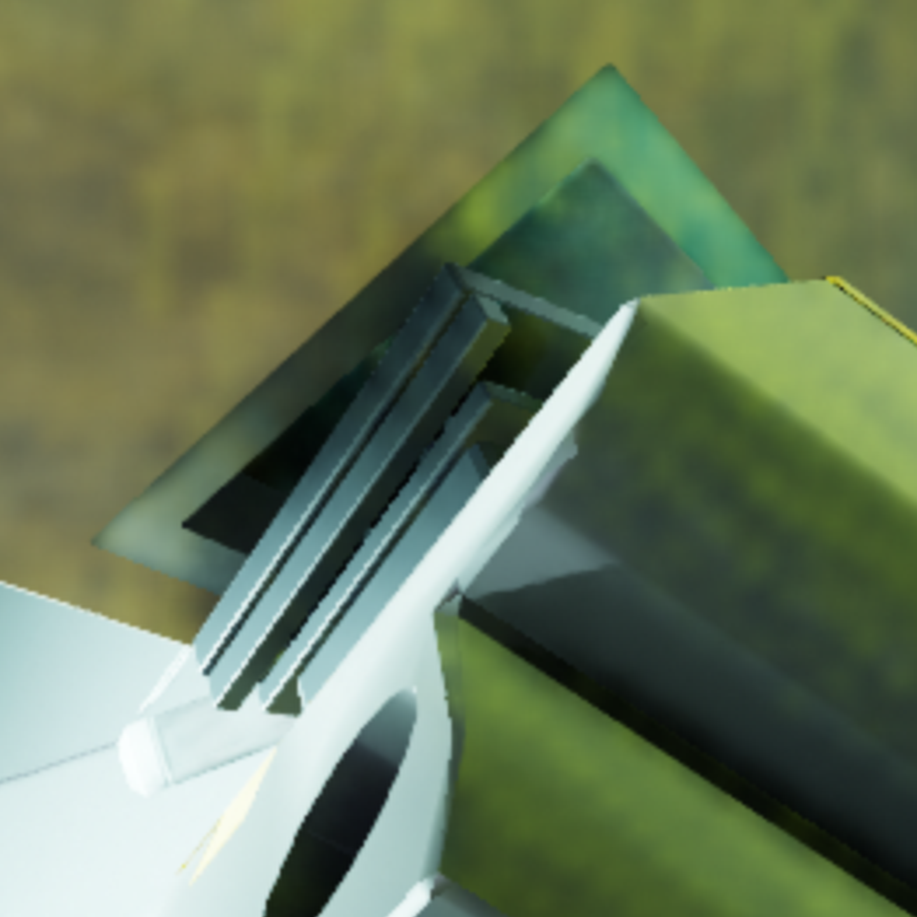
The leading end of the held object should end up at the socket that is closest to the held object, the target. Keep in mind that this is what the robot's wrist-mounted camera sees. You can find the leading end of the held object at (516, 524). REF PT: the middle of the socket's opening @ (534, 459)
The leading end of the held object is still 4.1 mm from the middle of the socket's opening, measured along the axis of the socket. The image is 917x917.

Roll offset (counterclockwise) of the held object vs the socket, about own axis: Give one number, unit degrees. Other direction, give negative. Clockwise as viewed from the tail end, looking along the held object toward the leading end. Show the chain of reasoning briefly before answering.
Across its leading end, its midline runs from (396, 676) to (657, 344)
Matched to the socket, that would run from (351, 663) to (697, 371)
So it's rolled about 16° counterclockwise
Answer: 16
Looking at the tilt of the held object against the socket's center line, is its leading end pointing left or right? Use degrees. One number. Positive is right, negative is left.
1
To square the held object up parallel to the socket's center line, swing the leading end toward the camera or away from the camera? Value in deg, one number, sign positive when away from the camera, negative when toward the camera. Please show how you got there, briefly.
Leading end at (516, 524)
10 mm back along its center line: (556, 602)
If it were straight, that would be at (560, 607)
The difference has a component of 5.6 px toward the camera
At about 5.98 px/mm, that's 5.6 / 5.98 = 0.9 mm
Its tail end leans asin(0.9 / 10) = 5° that way, so its leading end points away from the camera
Answer: -5
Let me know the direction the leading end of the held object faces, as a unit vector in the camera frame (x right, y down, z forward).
[-0.33, -0.65, 0.68]
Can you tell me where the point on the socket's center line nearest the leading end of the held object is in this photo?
(552, 491)
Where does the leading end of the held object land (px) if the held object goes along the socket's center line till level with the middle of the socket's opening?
(499, 492)
